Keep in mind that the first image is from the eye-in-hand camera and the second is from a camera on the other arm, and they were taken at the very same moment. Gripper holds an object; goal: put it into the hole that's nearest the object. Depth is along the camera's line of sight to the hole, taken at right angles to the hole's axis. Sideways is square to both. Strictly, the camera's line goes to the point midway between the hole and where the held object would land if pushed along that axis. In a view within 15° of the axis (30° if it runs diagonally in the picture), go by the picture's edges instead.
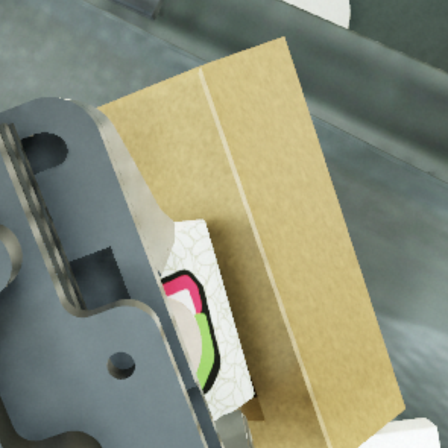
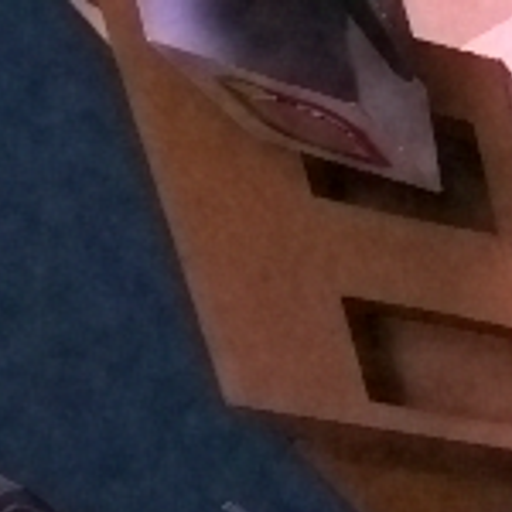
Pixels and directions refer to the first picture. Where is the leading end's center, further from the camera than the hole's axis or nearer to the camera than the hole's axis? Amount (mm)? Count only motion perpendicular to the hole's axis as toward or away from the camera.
nearer, 7.5 mm
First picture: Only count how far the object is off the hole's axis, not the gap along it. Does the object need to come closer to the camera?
No.
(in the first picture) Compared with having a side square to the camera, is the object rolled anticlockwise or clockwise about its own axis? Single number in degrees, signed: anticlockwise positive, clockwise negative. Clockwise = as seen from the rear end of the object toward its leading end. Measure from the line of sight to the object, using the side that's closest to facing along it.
-20
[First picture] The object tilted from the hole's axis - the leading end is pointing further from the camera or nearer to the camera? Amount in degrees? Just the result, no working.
further, 1°
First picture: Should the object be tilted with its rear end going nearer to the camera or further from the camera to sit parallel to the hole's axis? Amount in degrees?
further, 1°
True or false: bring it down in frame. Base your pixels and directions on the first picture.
True
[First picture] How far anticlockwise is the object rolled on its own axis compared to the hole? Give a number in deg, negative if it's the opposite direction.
-5
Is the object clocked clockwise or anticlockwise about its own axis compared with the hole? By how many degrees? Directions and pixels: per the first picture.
clockwise, 5°
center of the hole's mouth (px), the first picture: (196, 337)
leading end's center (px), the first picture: (192, 309)
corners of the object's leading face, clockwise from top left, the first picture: (130, 225), (204, 217), (255, 395), (181, 389)
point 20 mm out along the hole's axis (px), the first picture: (127, 378)
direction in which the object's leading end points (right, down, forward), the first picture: [0.68, -0.39, 0.62]
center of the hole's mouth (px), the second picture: (393, 158)
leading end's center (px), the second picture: (342, 113)
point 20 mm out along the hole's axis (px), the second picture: (348, 113)
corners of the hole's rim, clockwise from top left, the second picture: (278, 74), (472, 120), (499, 237), (312, 197)
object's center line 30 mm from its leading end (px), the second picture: (263, 31)
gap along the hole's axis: 3.3 mm
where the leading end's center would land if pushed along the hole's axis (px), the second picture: (349, 121)
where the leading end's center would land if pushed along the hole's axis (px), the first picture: (203, 303)
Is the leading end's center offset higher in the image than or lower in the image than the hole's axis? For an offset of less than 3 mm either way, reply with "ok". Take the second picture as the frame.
higher
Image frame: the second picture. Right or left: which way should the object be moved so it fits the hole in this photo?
right
